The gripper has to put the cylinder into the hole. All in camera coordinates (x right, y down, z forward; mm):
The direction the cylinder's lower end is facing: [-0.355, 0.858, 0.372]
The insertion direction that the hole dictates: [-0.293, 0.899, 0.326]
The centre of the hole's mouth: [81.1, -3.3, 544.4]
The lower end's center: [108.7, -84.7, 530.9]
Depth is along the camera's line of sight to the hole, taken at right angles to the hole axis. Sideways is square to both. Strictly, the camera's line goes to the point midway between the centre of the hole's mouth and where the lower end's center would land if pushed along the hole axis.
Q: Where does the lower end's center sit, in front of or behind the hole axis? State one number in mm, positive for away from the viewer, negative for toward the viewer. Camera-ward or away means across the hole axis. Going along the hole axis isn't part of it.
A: 15
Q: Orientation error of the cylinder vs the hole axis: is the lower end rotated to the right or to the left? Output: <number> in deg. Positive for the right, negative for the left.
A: -4
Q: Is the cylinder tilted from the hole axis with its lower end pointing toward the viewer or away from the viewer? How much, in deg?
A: away, 2 deg
